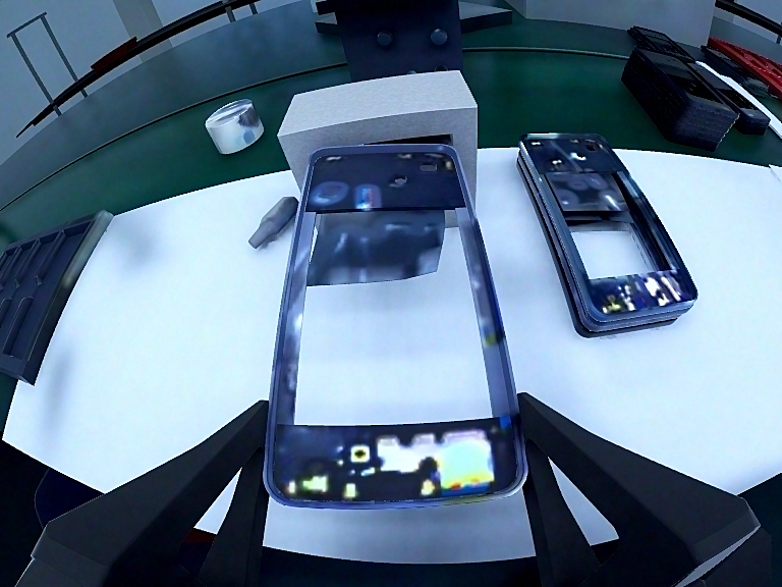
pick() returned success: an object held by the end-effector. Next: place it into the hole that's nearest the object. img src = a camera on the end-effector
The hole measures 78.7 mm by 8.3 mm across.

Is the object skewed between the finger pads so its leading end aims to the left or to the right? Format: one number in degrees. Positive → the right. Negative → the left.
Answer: -1
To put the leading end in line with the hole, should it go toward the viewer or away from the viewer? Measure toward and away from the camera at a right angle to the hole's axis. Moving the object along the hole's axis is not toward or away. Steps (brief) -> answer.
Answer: Leading end at (383, 149), hole at (382, 147)
Gap along the axis ≈ 7.5 mm
Pushed straight in, it lands at (383, 141)
Its miss has a component of 5.8 px toward the viewer
Scale that way ≈ 1.49 px/mm
Offset = 5.8 / 1.49 = 3.9 mm
Final answer: away
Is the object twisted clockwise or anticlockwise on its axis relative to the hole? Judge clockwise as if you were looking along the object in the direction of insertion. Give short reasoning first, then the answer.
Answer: Across its leading end, its midline runs from (319, 152) to (447, 148)
Matched to the hole, that would run from (321, 159) to (447, 141)
So it's rolled about 8° clockwise
Final answer: clockwise
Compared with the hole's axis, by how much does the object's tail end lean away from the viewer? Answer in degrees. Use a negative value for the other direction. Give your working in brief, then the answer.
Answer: If it were straight, the object would be seen about 33° from end-on
It's seen about 33° from end-on
Its tail end leans 33 - 33 = 0°
Final answer: 0
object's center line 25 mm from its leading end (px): (384, 177)
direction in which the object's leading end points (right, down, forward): [-0.04, -0.83, 0.56]
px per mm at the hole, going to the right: 1.8
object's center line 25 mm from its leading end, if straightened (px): (383, 177)
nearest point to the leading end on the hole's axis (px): (383, 155)
